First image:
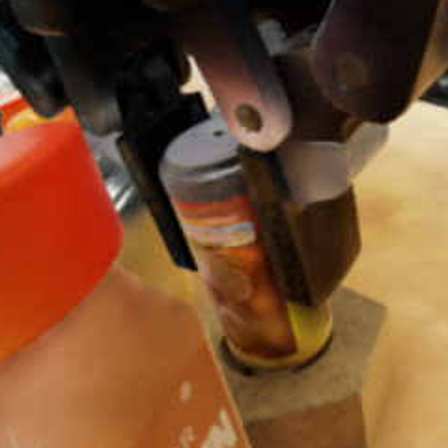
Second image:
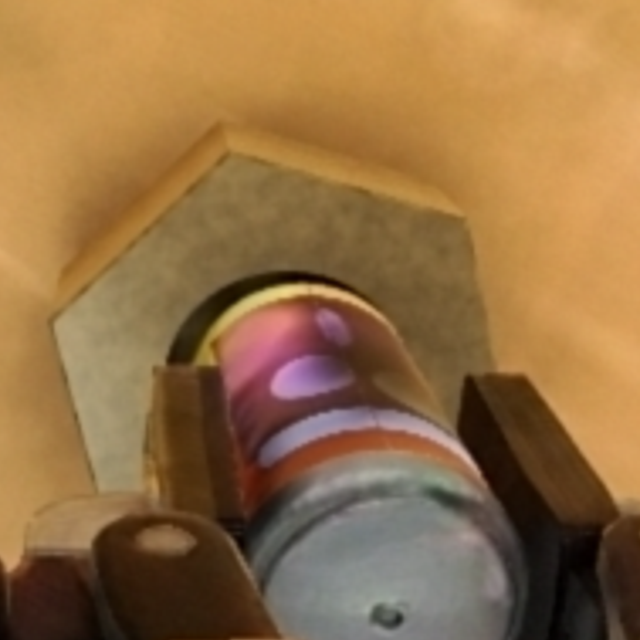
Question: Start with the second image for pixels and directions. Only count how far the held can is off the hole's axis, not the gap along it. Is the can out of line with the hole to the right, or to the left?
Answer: right
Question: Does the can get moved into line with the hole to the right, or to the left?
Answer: left
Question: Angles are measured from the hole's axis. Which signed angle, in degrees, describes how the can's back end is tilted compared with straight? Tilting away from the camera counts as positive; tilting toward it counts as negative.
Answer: +6°
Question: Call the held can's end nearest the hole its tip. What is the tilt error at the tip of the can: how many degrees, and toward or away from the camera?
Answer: 6° toward the camera
